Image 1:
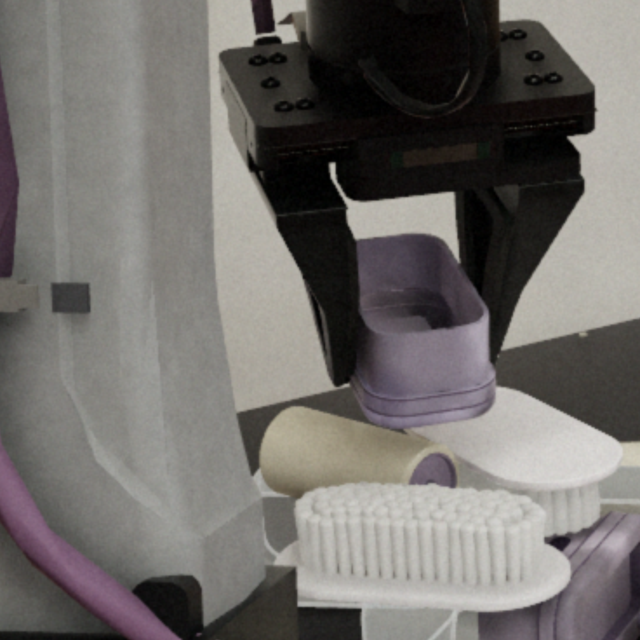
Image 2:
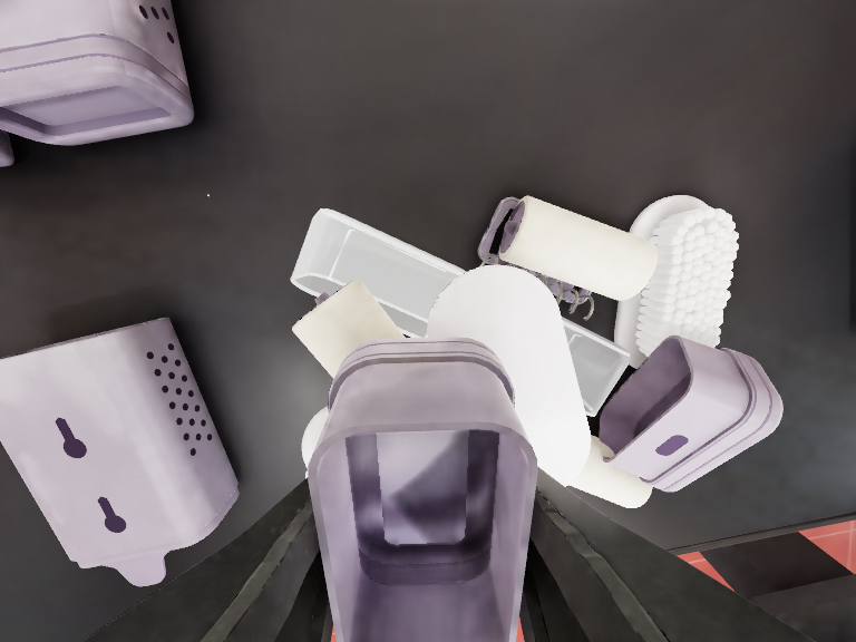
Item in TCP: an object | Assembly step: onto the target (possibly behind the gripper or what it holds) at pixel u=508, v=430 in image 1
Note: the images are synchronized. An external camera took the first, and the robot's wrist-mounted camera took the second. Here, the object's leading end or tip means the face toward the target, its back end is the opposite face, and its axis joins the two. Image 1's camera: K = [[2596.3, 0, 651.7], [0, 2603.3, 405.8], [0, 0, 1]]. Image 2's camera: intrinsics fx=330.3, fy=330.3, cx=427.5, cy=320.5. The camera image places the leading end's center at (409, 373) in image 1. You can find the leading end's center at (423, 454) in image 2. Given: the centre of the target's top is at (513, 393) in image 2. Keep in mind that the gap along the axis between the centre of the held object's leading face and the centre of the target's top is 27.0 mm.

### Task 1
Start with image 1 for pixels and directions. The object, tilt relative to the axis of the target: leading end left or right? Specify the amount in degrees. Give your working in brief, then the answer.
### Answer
Leading end at (409, 373)
30 mm back along its center line: (407, 288)
If it were straight, that would be at (403, 283)
The difference has a component of 3.7 px right
At about 3.2 px/mm, that's 3.7 / 3.2 = 1.2 mm
Its back end leans asin(1.2 / 30) = 2° that way, so its leading end points left
Final answer: left, 2°
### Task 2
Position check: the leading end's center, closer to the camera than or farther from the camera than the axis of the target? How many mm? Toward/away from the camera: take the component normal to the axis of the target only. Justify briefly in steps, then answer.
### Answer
Image 1: leading end at (409, 373), target at (508, 430)
Image 2: leading end at (423, 454), target at (513, 393)
Let g be the gap along the axis, d the offset away from image 1's camera, and s the offset to the right in image 1
s ≈ -30.7 mm
In image 1 it looks 20.0 mm out along the axis: 0.92 g + 0.38 d + 0.01 s = 20.0
In image 2 it looks 2.0 mm out along the axis: 0.49 g - 0.61 d + 0.62 s = 2.0
Solving: g = 27.3 mm, d = -12.6 mm
Final answer: closer, 12.6 mm
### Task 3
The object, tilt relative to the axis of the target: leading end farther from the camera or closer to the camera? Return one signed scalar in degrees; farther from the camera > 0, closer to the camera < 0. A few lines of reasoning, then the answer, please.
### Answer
If it were straight, the object would be seen about 69° from end-on
It's seen about 62° from end-on
Its back end leans 69 - 62 = 7° closer to the camera, so its leading end points farther from the camera
Final answer: 7
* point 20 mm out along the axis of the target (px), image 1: (505, 373)
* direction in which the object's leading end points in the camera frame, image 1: [-0.02, 0.88, 0.48]
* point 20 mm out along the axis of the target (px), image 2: (531, 422)
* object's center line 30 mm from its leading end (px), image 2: (425, 564)
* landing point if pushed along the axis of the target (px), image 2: (422, 408)
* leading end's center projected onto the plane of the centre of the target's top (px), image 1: (415, 451)
